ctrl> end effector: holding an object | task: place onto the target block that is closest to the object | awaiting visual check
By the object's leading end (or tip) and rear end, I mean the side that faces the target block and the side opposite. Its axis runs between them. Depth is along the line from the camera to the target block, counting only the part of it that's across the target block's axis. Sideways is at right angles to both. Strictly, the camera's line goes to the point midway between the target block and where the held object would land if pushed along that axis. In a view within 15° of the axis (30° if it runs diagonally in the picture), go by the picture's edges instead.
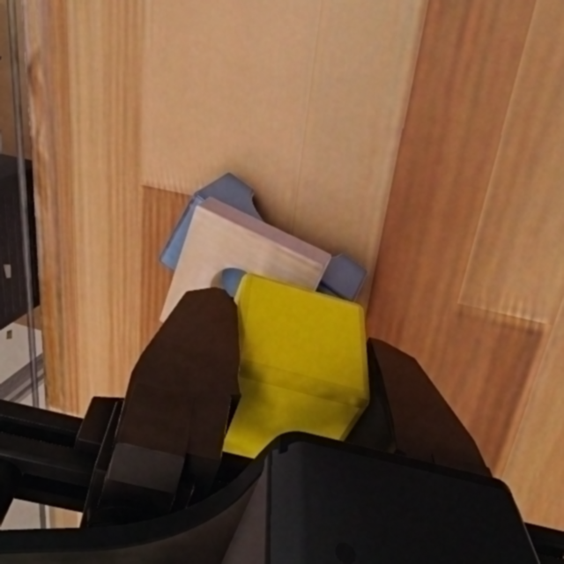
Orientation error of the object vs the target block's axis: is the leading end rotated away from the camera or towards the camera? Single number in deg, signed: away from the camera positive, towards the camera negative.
-6

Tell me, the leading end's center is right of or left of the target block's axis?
Right

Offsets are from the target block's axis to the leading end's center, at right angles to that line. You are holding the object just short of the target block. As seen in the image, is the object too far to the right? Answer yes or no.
Yes

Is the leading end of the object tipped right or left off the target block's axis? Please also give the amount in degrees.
Left, 21 deg
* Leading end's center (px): (265, 371)
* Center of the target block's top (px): (235, 295)
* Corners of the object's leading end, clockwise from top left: (245, 267), (365, 302), (280, 450), (184, 426)
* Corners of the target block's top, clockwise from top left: (195, 202), (325, 266), (272, 381), (157, 321)
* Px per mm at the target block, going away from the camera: 2.8
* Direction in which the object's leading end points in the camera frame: [0.05, -0.63, 0.77]
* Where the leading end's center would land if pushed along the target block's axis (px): (301, 313)
